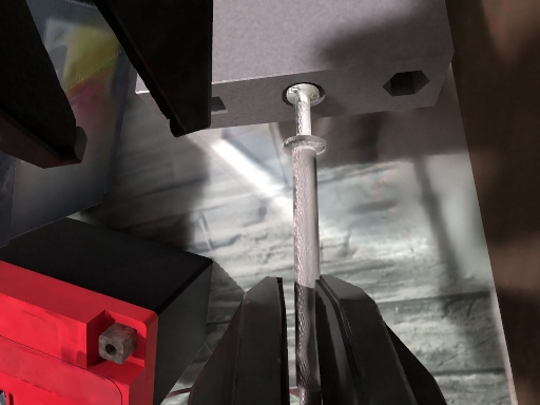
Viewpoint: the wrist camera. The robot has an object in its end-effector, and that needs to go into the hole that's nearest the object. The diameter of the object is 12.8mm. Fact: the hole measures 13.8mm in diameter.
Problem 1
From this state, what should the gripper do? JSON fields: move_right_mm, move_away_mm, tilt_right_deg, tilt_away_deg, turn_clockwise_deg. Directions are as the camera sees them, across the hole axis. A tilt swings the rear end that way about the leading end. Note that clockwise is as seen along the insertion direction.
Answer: {"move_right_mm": 0.1, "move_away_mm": 3.3, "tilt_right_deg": 0, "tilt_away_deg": -4, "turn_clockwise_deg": 0}
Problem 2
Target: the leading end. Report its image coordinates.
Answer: [302, 92]
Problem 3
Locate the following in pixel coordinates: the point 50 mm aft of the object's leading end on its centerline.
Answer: [306, 254]
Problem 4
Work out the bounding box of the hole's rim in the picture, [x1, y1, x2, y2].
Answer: [281, 82, 325, 107]
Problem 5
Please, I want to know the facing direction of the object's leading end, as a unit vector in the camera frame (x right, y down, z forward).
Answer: [0.00, -0.96, 0.26]
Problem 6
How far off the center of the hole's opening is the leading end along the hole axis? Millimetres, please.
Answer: 1 mm
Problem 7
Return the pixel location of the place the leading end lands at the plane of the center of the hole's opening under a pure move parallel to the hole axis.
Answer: [302, 89]
